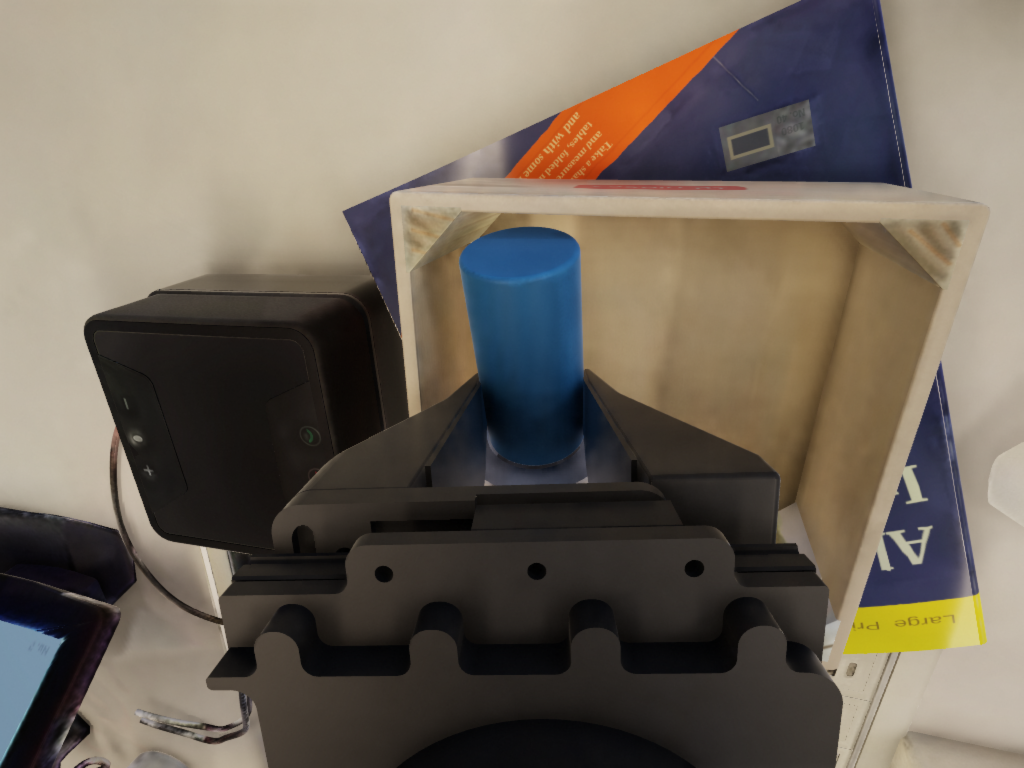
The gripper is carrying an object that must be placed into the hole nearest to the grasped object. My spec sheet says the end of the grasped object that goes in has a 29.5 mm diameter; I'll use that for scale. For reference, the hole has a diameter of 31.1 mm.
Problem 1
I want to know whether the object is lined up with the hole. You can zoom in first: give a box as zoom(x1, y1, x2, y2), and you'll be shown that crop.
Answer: zoom(330, 150, 700, 520)
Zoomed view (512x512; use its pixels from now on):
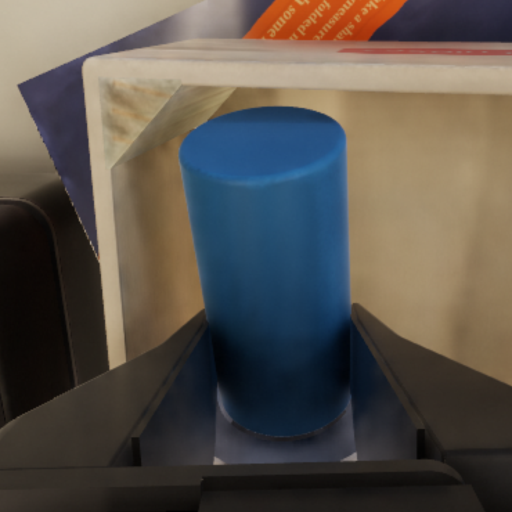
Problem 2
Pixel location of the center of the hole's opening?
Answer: (285, 387)
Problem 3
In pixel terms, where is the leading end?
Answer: (286, 390)
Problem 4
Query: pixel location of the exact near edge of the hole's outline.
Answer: (291, 440)
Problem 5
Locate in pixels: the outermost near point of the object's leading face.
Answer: (292, 439)
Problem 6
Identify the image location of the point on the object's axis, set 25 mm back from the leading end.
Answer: (277, 300)
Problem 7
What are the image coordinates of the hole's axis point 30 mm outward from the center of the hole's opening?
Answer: (274, 285)
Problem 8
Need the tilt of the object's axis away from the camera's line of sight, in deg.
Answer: 47
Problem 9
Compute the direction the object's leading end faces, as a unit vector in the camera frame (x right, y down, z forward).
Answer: [0.10, 0.78, 0.62]
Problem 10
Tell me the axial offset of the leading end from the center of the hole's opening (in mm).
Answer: 2.4
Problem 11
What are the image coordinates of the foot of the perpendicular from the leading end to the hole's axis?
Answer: (284, 380)
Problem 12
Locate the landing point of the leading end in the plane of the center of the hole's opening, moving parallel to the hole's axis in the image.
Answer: (287, 397)
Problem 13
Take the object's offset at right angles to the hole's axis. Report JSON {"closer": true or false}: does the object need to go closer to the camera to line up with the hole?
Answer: {"closer": false}
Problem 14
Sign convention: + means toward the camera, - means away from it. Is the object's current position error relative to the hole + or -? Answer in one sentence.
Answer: The error is +.
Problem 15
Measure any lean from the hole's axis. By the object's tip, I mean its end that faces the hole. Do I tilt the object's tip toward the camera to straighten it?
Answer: No.
